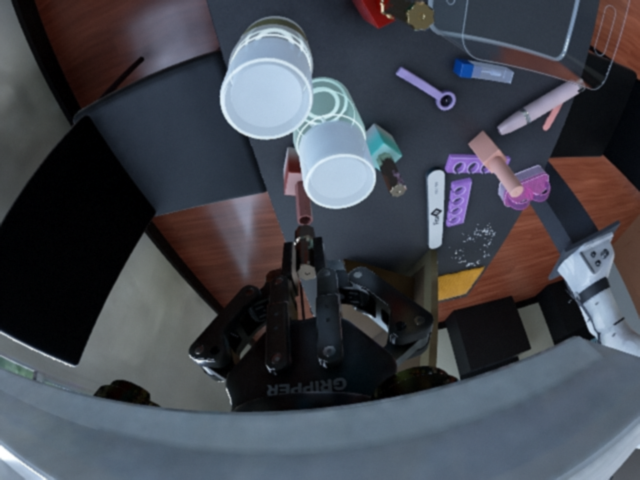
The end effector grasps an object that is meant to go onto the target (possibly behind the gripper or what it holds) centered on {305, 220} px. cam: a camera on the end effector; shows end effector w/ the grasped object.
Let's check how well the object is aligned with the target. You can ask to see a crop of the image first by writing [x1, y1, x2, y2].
[250, 190, 350, 290]
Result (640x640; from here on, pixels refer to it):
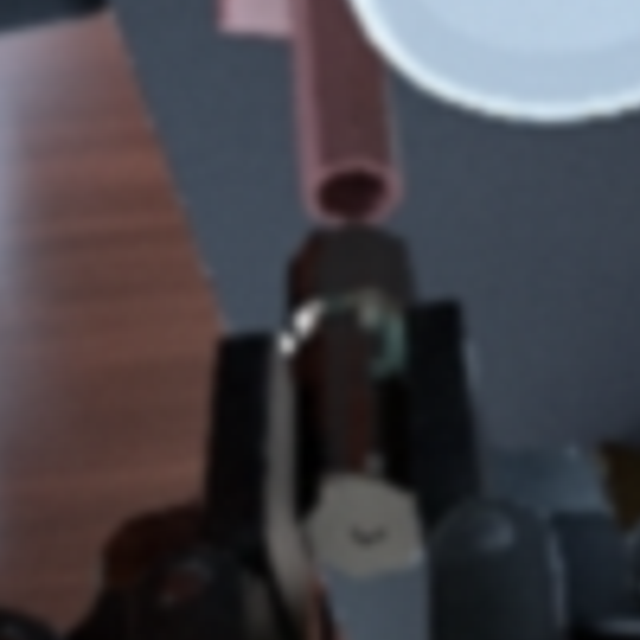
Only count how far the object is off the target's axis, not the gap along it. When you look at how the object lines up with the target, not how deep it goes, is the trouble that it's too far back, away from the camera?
Yes
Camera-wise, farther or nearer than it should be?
Farther
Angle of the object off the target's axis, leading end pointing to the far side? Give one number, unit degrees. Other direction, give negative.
15
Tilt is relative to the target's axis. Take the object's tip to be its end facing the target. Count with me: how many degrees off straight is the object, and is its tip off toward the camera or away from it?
15 degrees, away from the camera.
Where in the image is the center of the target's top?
x=352, y=194
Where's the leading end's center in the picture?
x=352, y=272
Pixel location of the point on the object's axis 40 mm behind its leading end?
x=365, y=482
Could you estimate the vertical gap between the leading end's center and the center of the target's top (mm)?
9.9 mm
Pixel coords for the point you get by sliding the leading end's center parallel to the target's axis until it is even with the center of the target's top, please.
x=347, y=215
